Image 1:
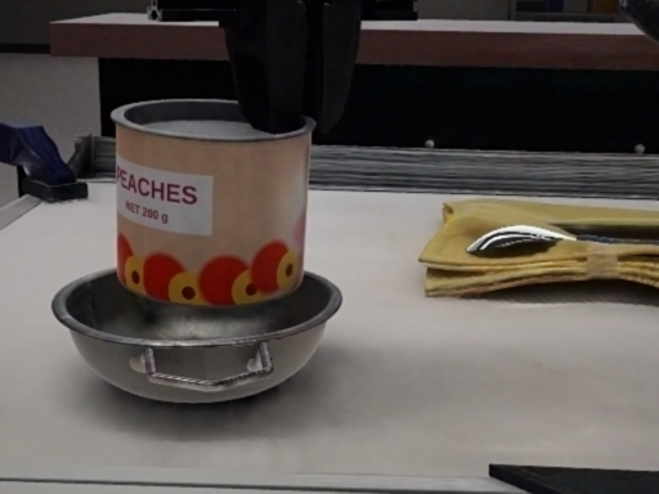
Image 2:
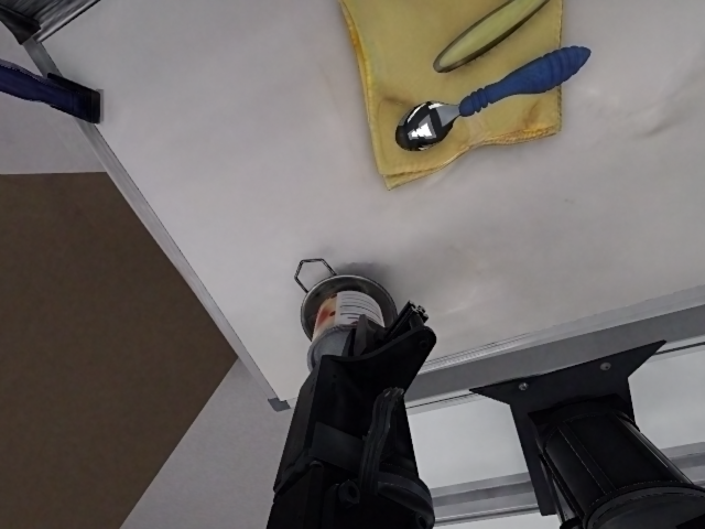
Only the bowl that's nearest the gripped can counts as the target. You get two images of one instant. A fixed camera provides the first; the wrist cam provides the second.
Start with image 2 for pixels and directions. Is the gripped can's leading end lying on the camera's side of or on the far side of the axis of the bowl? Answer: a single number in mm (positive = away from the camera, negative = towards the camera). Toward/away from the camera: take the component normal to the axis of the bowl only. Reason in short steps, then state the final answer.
Image 2: leading end at [349, 319], bowl at [348, 319]
Image 1: leading end at [211, 274], bowl at [199, 295]
Let g be the gap along the axis, d the offset away from image 2's camera, and s the offset to the right in image 2
s ≈ 1.1 mm
In image 2 it looks -0.8 mm out along the axis: 0.55 g + 0.84 d = -0.8
In image 1 it looks 7.1 mm out along the axis: 0.95 g - 0.23 d - 0.2 s = 7.1
Solving: g = 6.5 mm, d = -5.2 mm
So: -5.2

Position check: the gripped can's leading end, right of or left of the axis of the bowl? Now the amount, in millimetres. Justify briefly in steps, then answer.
Leading end at [349, 319], bowl at [348, 319]
Gap along the axis ≈ 6.4 mm
Pushed straight in, it lands at [350, 315]
Its miss has a component of 1.1 px right
Scale that way ≈ 0.99 px/mm
Offset = 1.1 / 0.99 = 1.1 mm
So: Right, 1.1 mm

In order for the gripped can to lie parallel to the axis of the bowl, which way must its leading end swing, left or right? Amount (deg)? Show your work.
Leading end at [349, 319]
10 mm back along its center line: [349, 325]
If it were straight, that would be at [349, 325]
The difference has a component of 0.7 px right
At about 1.06 px/mm, that's 0.7 / 1.06 = 0.7 mm
Its tail end leans asin(0.7 / 10) = 4° that way, so its leading end points left
So: Right, 4 degrees
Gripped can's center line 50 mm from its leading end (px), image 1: [214, 132]
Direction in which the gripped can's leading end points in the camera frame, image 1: [-0.06, 0.95, 0.32]
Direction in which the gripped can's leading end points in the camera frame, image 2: [-0.01, -0.38, 0.93]
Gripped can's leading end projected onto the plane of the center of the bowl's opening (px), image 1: [211, 292]

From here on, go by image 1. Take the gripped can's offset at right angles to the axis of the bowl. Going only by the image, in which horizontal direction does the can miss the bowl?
Rightward

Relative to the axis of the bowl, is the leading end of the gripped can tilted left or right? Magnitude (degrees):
Left, 2 degrees

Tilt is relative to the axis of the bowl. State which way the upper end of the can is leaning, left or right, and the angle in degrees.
Right, 2 degrees
